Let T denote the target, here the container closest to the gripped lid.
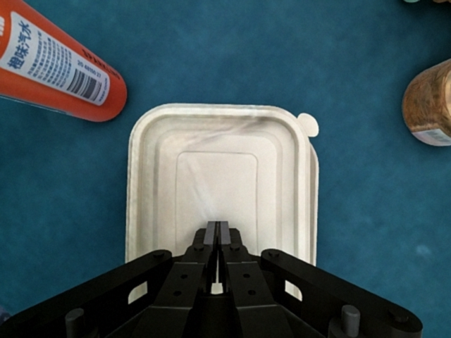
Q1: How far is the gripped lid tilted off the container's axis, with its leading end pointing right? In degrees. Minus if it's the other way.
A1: -1
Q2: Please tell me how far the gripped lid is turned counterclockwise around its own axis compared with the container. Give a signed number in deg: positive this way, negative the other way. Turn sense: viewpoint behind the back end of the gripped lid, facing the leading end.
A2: -1
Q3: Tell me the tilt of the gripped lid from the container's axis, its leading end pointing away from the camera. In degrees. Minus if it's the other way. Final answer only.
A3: 3
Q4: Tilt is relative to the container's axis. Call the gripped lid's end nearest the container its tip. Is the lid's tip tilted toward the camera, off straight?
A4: No.
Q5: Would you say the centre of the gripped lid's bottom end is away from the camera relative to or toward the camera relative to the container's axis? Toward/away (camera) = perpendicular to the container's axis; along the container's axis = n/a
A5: Toward
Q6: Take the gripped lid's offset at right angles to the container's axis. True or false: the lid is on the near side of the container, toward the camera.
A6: True
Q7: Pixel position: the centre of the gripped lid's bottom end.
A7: [221, 232]
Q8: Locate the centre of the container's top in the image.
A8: [231, 245]
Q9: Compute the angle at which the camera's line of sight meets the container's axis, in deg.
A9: 20 degrees
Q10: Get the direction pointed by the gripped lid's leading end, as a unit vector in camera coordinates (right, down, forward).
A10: [-0.03, 0.02, 1.00]
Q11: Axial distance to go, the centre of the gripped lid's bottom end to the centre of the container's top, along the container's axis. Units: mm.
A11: 11.1 mm
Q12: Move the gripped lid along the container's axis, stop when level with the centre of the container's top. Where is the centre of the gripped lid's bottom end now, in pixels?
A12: [221, 227]
